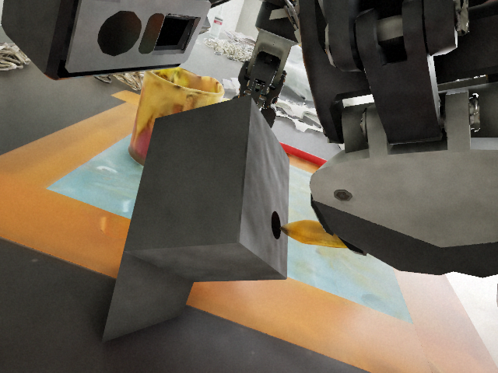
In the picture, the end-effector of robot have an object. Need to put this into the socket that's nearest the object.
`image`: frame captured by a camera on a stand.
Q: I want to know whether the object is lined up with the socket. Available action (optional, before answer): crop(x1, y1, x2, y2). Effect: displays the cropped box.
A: crop(250, 190, 350, 290)
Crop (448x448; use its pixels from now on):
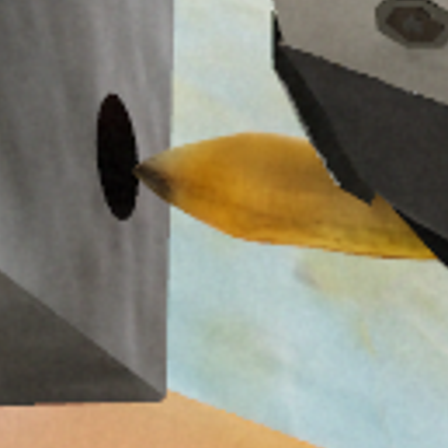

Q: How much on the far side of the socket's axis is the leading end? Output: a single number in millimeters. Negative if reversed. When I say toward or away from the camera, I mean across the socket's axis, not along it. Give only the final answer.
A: 1.2

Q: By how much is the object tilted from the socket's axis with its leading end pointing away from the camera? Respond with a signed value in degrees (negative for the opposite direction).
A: 7

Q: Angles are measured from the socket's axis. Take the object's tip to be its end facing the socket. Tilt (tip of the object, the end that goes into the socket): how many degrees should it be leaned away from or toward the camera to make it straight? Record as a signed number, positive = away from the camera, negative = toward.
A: -7°

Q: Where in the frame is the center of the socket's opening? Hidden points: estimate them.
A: (118, 156)

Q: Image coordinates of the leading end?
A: (132, 169)

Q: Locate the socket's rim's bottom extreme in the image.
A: (124, 221)

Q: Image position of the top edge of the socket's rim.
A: (111, 92)

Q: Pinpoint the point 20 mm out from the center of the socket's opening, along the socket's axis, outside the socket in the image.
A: (339, 136)

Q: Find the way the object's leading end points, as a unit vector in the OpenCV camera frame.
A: [-0.86, -0.07, 0.50]

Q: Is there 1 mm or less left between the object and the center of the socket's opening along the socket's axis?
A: Yes

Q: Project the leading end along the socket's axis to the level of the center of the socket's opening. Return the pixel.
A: (123, 170)
